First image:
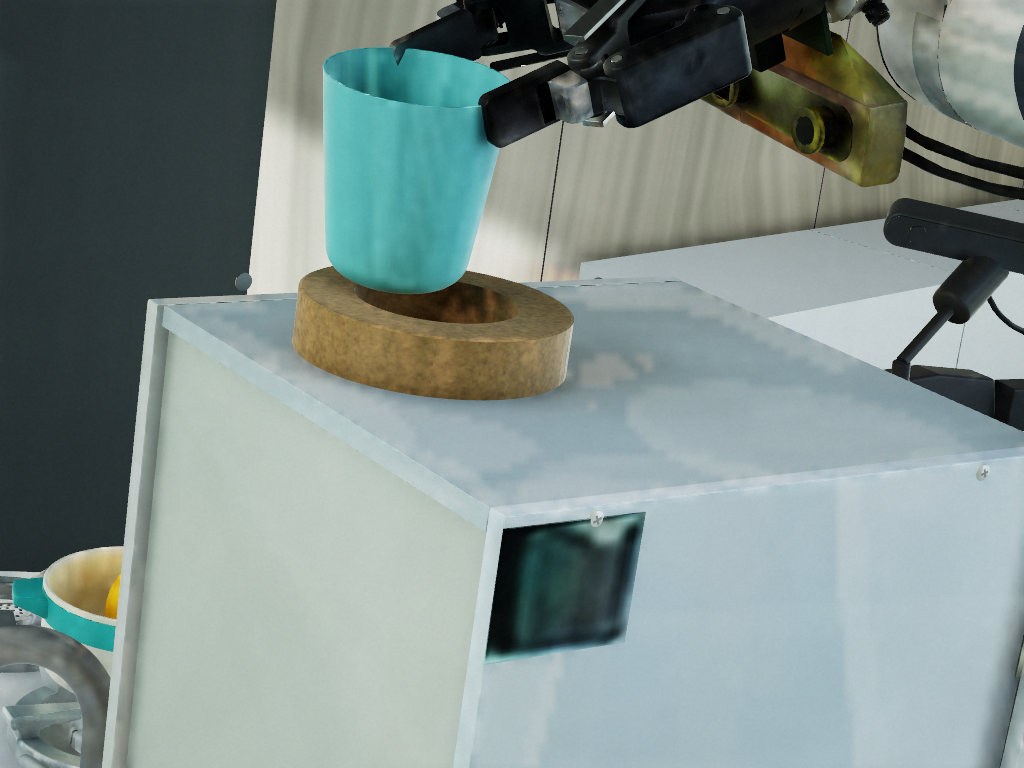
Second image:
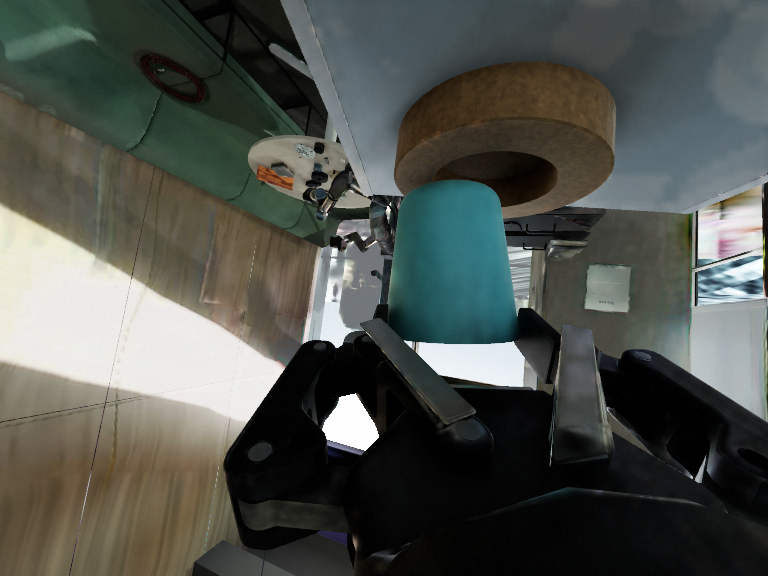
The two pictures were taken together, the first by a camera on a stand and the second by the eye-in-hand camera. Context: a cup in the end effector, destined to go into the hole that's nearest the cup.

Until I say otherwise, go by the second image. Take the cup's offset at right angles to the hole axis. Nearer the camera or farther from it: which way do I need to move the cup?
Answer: Nearer the camera.
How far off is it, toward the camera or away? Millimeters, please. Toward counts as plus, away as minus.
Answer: -3 mm
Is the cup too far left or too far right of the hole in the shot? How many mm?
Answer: Left, 24 mm
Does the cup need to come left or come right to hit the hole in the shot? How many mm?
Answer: Right, 24 mm
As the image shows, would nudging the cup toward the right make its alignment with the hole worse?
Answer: No
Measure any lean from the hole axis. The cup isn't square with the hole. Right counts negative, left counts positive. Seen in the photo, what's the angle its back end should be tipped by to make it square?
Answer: 5°
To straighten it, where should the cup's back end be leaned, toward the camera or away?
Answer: It should be leaned toward the camera.
